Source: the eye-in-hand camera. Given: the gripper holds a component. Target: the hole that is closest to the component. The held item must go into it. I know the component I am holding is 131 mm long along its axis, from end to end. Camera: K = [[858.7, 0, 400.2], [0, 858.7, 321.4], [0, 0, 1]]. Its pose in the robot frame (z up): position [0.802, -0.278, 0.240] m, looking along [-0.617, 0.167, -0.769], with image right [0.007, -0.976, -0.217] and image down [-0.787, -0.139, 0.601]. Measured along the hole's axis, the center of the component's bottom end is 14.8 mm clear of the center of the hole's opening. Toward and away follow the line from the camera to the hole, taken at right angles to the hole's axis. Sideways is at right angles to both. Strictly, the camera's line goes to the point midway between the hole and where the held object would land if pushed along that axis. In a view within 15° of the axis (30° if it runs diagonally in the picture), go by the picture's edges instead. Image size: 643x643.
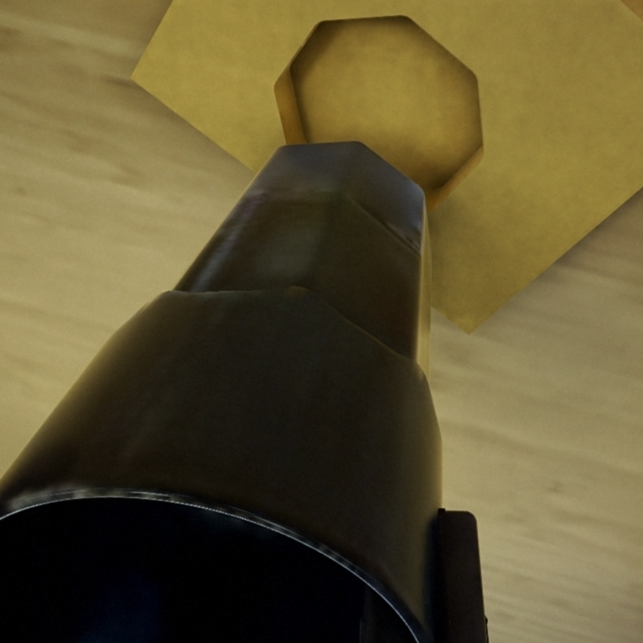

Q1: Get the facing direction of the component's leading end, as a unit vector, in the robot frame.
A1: [-0.02, 0.11, -0.99]

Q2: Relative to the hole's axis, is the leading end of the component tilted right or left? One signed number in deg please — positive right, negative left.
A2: -5

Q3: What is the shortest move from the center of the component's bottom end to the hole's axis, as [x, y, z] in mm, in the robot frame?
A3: [25.0, -8.5, 0.0]

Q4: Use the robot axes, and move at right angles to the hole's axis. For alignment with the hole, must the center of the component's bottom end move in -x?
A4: no

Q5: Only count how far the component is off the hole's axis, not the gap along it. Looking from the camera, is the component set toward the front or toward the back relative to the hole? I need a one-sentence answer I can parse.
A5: It is set toward the back.

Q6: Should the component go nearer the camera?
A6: Yes

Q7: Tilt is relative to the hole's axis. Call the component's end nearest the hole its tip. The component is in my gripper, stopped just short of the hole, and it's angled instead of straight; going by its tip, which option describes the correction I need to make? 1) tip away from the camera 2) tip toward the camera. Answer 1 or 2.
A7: 2

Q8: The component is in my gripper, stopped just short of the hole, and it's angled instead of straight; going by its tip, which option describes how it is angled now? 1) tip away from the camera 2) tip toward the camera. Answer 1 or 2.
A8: 1

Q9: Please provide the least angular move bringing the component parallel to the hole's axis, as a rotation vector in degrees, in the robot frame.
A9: [-6, -1, 0]

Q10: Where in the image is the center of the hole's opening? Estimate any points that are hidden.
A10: (378, 121)

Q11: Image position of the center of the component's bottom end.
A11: (336, 226)

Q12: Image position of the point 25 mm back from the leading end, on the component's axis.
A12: (319, 277)

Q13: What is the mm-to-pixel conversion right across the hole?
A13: 3.8

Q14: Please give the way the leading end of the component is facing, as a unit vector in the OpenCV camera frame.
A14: [0.11, -0.60, 0.79]

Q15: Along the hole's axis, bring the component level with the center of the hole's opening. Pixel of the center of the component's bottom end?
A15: (350, 200)

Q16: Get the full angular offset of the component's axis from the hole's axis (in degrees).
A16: 6 degrees
